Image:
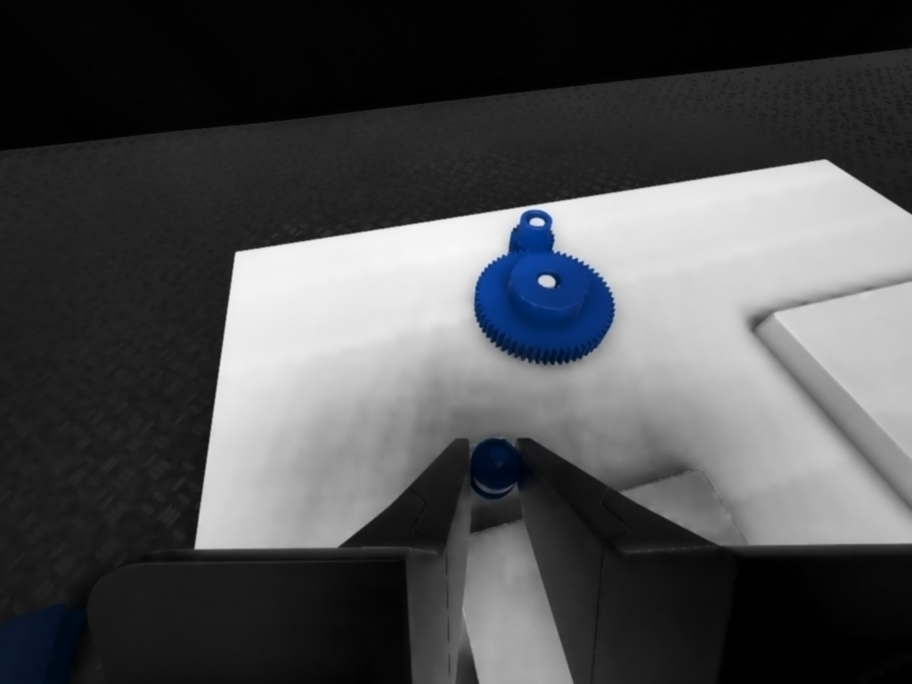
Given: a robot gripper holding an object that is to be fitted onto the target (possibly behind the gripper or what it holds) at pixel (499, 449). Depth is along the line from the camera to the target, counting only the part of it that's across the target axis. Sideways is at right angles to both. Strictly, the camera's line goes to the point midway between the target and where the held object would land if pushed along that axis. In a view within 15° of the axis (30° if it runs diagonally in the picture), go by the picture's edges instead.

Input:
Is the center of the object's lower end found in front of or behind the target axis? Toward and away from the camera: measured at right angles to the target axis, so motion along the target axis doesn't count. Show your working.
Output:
Lower end at (491, 475), target at (499, 449)
Gap along the axis ≈ 2.3 mm
Pushed straight on, it lands at (490, 477)
Its miss has a component of 28.9 px toward the viewer
Scale that way ≈ 3.16 px/mm
Offset = 28.9 / 3.16 = 9.1 mm
=> in front
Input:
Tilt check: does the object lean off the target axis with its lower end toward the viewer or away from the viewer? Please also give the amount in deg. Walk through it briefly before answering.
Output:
If it were straight, the object would be seen about 15° from end-on
It's seen about 14° from end-on
Its upper end leans 15 - 14 = 1° toward the viewer, so its lower end points away from the viewer
=> away, 1°
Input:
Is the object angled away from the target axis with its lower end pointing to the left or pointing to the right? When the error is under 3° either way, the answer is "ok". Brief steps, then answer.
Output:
Lower end at (491, 475)
20 mm back along its center line: (498, 457)
If it were straight, that would be at (497, 455)
The difference has a component of 1.1 px to the right
At about 4.0 px/mm, that's 1.1 / 4.0 = 0.3 mm
Its upper end leans asin(0.3 / 20) = 1° that way, so its lower end points to the left
=> ok
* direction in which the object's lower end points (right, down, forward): [-0.01, 0.54, 0.84]
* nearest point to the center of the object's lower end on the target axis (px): (499, 447)
